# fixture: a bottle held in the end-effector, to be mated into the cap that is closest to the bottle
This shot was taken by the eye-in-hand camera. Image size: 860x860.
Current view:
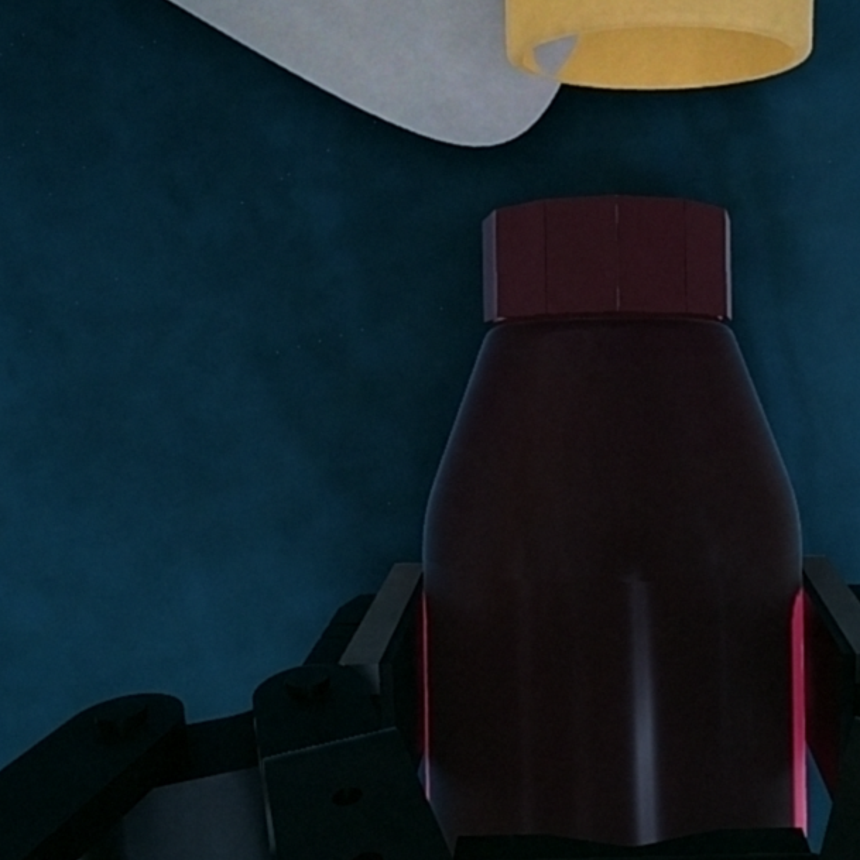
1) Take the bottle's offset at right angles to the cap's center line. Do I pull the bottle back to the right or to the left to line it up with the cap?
right

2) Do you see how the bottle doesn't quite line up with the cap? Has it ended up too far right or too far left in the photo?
It's ended up too far left.

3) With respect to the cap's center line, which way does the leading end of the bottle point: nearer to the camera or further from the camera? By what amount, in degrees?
Further, 7°

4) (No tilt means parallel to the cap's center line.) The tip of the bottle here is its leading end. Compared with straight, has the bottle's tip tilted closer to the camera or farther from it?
Farther from the camera.

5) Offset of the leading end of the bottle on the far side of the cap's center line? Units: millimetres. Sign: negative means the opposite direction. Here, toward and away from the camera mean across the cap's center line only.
+4.0

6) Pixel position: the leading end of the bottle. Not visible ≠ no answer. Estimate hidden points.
(607, 220)

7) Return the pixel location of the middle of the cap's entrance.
(657, 61)

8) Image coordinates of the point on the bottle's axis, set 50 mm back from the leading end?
(612, 552)

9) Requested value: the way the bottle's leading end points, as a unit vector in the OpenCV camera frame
[-0.02, -1.00, 0.00]

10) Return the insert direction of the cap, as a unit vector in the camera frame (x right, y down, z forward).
[-0.01, -0.99, -0.13]

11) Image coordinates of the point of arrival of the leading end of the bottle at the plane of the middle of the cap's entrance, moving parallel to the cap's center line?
(605, 68)

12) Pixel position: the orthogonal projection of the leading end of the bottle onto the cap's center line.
(658, 219)

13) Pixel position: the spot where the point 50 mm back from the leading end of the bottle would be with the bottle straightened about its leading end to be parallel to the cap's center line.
(609, 542)
